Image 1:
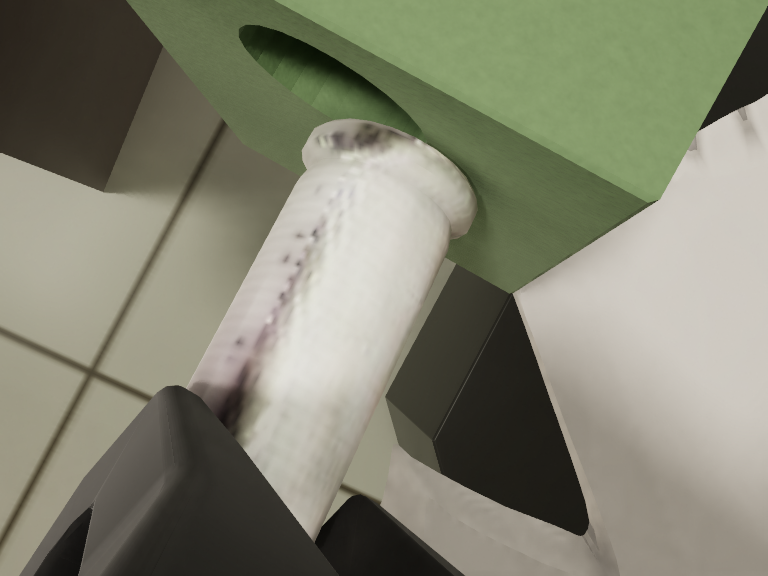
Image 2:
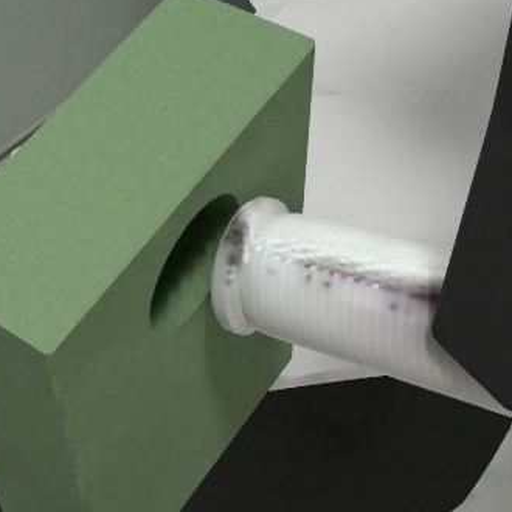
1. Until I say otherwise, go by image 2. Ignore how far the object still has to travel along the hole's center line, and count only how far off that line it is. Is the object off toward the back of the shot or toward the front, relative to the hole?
Toward the back
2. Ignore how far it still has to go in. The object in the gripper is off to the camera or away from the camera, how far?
Away from the camera, 11.6 mm.
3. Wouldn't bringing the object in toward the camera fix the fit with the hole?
Yes
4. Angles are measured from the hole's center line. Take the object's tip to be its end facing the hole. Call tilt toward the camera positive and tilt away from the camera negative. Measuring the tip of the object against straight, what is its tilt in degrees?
-7.9°
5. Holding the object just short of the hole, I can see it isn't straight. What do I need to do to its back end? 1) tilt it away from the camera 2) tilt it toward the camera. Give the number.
1
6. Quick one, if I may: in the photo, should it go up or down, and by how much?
Down, 3.7 mm
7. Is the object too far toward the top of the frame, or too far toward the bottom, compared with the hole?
Too far toward the top
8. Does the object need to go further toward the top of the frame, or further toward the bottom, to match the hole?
Further toward the bottom
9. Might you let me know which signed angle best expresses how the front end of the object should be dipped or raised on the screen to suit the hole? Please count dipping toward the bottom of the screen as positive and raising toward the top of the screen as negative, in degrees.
-11.3°
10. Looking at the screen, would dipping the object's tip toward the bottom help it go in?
No
